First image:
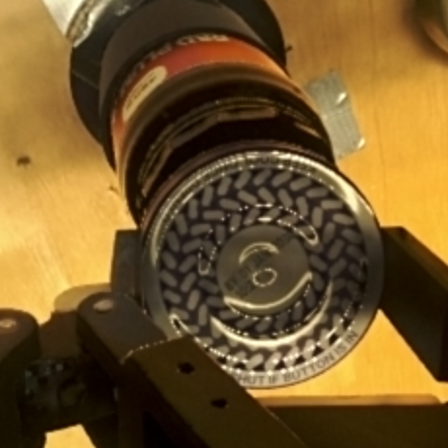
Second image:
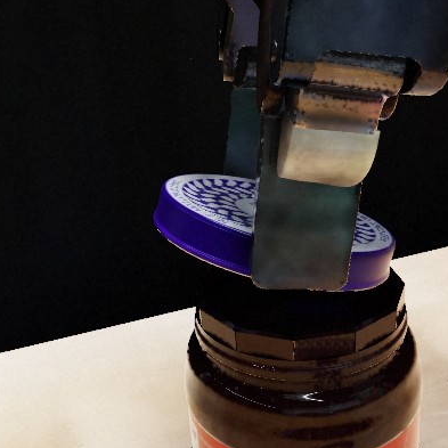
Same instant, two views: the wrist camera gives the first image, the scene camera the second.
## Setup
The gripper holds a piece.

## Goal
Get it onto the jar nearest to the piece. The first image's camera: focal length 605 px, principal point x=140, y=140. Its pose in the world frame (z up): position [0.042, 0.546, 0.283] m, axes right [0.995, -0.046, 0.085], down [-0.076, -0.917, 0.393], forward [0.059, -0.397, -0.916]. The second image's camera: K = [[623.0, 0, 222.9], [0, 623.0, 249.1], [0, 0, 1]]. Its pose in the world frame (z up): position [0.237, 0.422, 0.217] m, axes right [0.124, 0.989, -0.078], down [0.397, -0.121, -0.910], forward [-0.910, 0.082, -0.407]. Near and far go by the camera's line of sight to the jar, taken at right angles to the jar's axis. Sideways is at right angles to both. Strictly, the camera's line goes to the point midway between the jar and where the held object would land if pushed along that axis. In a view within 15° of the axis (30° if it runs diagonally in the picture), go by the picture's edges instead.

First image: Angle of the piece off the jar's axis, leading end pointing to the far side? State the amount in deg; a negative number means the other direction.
17

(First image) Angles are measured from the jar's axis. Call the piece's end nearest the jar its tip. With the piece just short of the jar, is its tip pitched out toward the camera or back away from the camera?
Back away from the camera

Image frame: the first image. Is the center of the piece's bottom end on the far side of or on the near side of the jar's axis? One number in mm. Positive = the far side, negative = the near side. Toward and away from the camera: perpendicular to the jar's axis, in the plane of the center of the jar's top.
6
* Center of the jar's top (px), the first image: x=245, y=211
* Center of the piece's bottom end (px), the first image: x=256, y=260
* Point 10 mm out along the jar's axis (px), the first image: x=254, y=229
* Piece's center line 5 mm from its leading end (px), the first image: x=259, y=266
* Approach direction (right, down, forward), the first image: [-0.08, -0.39, 0.92]
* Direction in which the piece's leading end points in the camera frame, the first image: [-0.01, -0.10, 0.99]
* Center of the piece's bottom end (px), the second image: x=270, y=240
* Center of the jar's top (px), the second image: x=297, y=283
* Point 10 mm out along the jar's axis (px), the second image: x=296, y=252
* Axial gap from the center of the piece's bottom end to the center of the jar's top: 14 mm
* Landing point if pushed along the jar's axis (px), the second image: x=272, y=286
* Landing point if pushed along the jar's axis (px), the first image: x=243, y=232
